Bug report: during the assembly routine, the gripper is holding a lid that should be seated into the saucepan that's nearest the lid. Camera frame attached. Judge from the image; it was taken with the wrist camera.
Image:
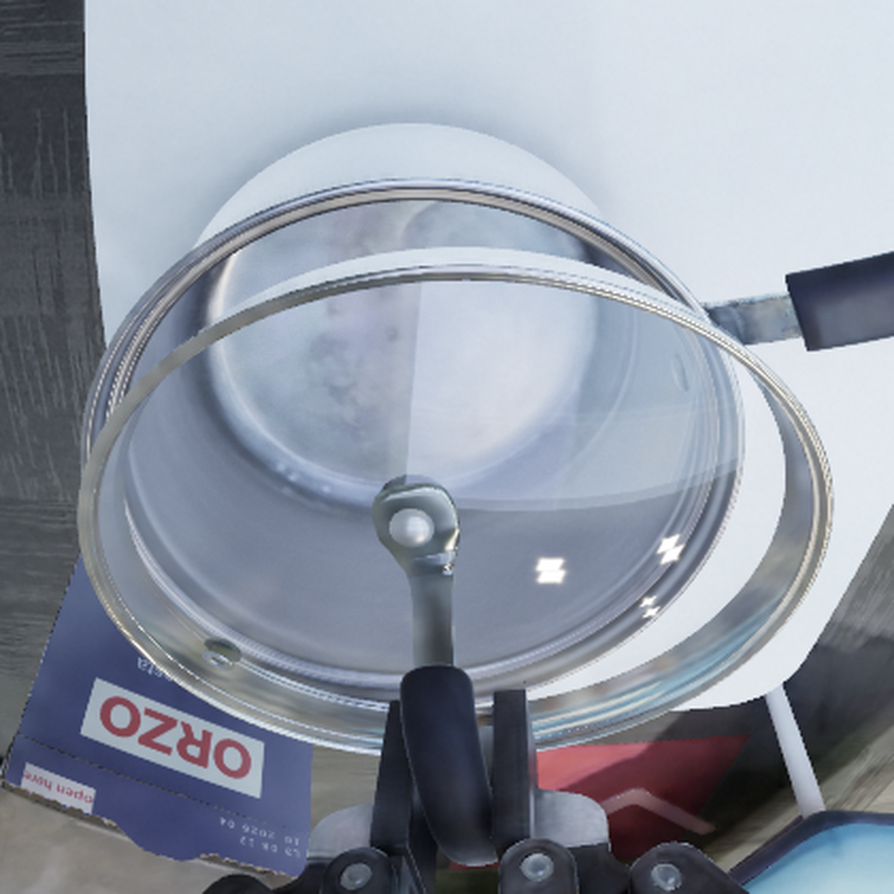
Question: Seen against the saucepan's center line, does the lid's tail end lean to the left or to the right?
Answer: left
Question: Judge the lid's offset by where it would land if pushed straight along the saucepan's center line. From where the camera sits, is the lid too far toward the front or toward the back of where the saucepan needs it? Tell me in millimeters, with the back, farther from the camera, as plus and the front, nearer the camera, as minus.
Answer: -7 mm
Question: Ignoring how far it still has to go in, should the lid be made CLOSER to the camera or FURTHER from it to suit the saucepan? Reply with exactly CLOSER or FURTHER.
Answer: FURTHER
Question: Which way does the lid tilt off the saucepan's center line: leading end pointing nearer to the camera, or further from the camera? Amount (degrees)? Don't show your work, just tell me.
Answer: nearer, 7 deg
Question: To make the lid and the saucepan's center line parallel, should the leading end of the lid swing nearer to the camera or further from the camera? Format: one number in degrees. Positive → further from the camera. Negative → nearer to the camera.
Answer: 7
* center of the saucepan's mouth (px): (416,512)
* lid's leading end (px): (456,549)
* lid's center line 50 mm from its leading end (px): (463,746)
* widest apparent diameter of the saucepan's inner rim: 648 px
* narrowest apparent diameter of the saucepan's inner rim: 513 px
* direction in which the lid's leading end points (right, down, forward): [-0.04, -0.71, 0.71]
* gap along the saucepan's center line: 23 mm
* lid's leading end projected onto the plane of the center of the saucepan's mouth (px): (450,487)
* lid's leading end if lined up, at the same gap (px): (419,574)
